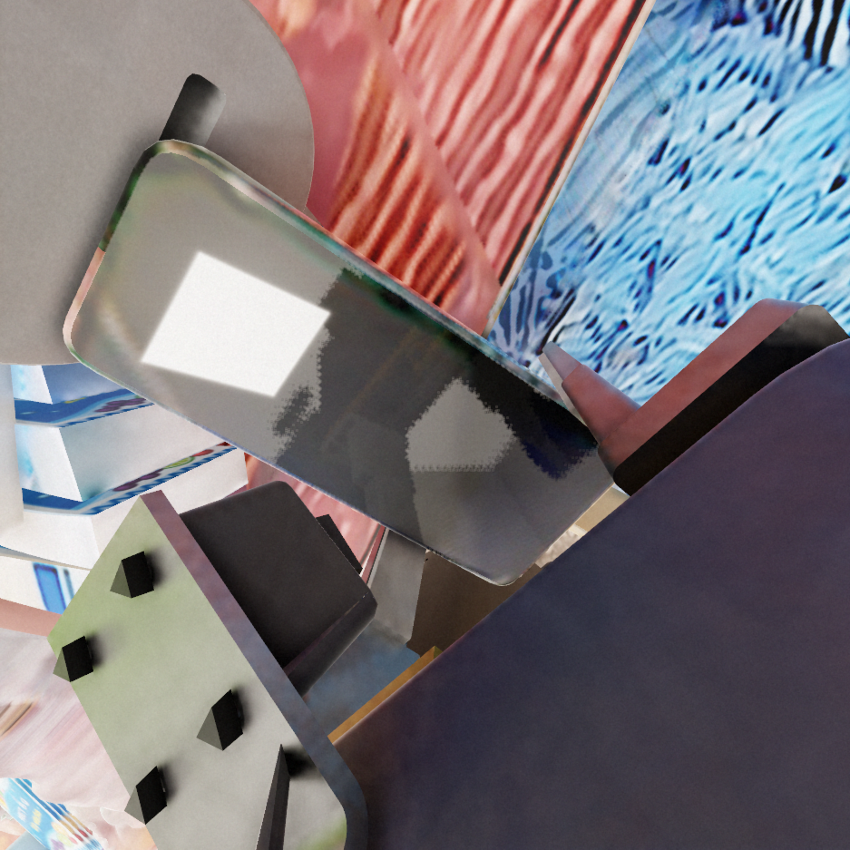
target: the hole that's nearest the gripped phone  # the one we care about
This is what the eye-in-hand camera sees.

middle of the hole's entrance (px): [150, 211]
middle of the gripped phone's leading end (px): [106, 243]
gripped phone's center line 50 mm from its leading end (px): [302, 360]
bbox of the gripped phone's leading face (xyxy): [52, 136, 165, 336]
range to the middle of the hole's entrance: 12.8 cm
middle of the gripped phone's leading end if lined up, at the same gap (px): [155, 215]
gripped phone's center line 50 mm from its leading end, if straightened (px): [260, 384]
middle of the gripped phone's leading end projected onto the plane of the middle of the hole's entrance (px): [102, 238]
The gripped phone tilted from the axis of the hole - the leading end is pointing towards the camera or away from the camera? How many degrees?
towards, 22°
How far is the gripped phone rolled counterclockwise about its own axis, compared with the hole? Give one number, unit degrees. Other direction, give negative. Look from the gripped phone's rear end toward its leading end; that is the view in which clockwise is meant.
-1
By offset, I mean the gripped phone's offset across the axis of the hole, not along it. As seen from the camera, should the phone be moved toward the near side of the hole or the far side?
far
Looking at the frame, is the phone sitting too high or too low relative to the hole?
Too low
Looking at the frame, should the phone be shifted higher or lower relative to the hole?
Higher
